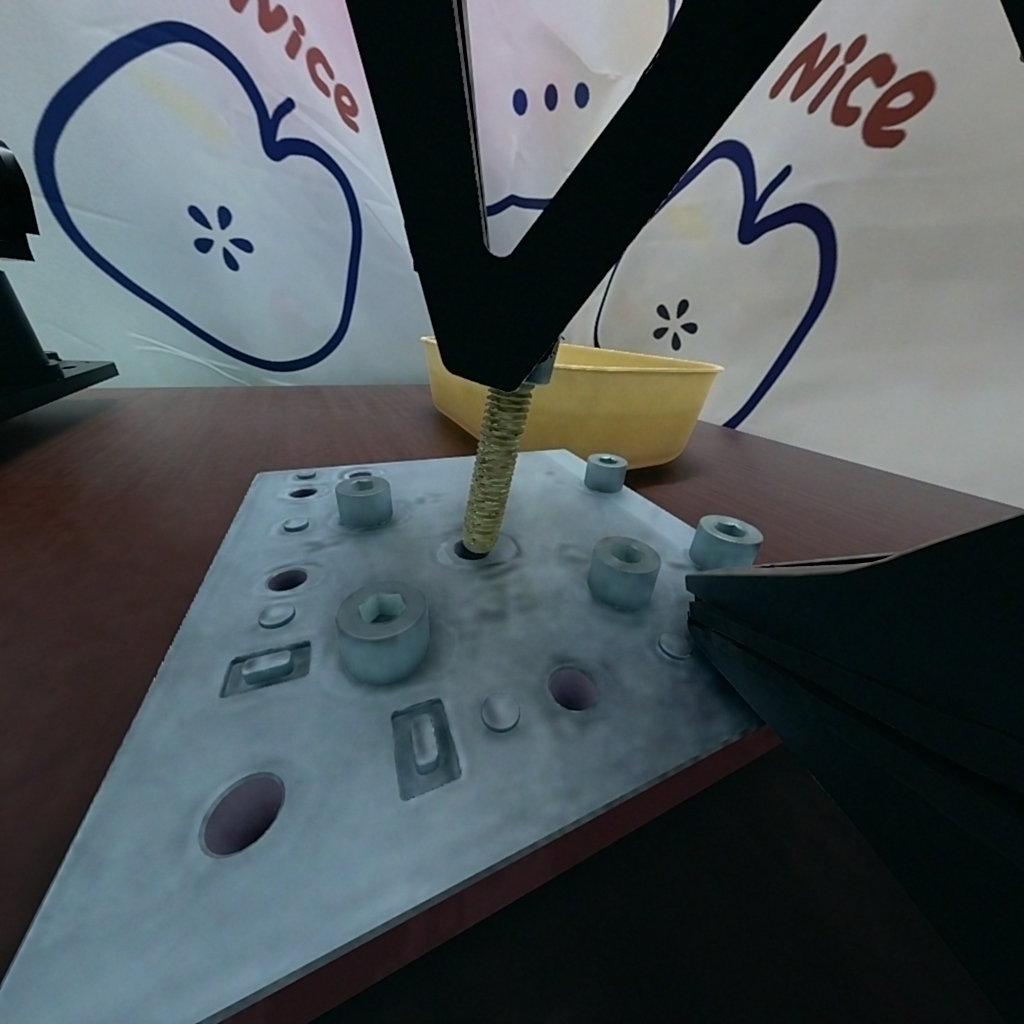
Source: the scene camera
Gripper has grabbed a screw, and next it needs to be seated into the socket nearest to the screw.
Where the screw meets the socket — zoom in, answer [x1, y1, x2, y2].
[410, 390, 620, 600]
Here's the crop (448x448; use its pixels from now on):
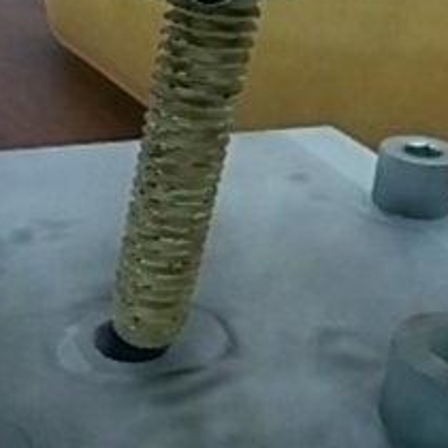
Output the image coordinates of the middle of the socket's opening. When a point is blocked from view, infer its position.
x=133, y=338
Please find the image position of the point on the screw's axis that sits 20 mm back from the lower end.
x=184, y=149
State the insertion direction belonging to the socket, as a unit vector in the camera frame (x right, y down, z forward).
[-0.06, 0.88, 0.47]
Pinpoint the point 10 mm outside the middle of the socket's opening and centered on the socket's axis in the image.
x=134, y=254
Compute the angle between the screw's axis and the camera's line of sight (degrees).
56
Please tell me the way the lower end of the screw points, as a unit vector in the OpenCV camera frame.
[-0.22, 0.86, 0.46]
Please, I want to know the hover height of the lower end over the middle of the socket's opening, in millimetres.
2.4
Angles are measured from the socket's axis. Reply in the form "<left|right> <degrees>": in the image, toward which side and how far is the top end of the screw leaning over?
right 9
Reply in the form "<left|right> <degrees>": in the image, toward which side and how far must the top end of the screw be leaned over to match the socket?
left 9
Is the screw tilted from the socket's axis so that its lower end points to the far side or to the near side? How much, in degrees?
1° to the far side
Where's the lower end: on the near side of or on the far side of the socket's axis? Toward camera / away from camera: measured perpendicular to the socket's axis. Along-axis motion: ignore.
Near side
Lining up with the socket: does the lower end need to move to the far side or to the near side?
Far side
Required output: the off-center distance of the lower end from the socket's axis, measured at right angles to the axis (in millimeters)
2.7
